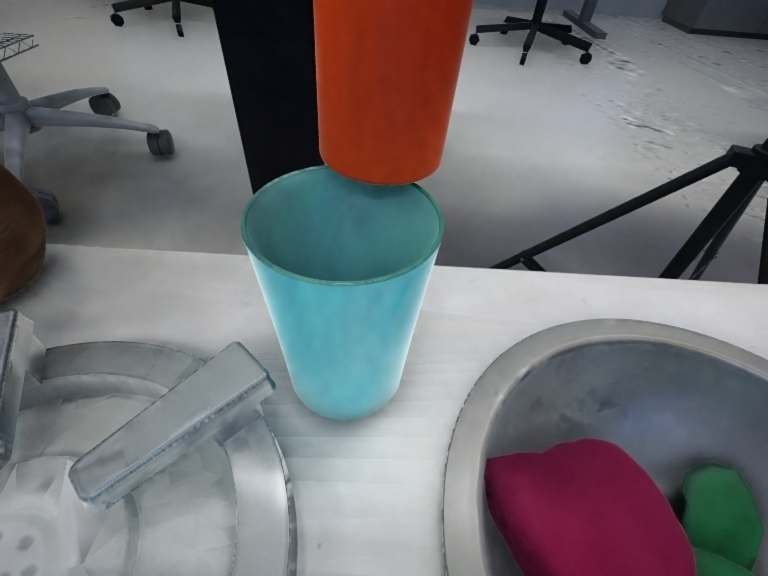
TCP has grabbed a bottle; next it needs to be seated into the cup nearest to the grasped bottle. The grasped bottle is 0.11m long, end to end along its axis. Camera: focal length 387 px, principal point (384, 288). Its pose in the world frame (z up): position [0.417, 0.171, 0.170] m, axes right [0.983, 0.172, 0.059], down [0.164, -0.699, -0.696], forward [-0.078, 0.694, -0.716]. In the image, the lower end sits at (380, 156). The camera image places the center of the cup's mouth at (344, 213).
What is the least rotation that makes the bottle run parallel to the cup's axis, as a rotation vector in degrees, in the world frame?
[1, -1, 0]
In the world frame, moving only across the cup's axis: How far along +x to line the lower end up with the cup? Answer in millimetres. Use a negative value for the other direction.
-3.7
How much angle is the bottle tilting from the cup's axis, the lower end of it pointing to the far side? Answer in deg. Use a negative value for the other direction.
-1
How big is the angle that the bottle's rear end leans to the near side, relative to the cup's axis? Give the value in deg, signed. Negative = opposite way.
-1
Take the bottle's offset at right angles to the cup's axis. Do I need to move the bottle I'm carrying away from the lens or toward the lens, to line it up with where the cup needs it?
I need to move it toward the lens.
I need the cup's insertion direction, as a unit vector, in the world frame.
[0.00, 0.00, -1.00]
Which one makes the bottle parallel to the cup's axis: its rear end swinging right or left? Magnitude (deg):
Left, 1°
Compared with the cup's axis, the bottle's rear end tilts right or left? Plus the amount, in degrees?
Right, 1°
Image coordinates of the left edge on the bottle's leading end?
(319, 152)
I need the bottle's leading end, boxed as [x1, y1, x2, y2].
[319, 130, 440, 187]
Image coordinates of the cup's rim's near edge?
(339, 281)
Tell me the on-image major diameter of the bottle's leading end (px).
121 px
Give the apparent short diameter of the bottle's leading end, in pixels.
56 px
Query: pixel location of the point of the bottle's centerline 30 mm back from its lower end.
(390, 30)
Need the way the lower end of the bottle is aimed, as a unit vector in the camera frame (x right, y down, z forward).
[-0.08, 0.70, 0.70]
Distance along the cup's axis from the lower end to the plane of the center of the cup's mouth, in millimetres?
1.9 mm
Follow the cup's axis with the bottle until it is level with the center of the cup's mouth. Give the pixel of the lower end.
(380, 162)
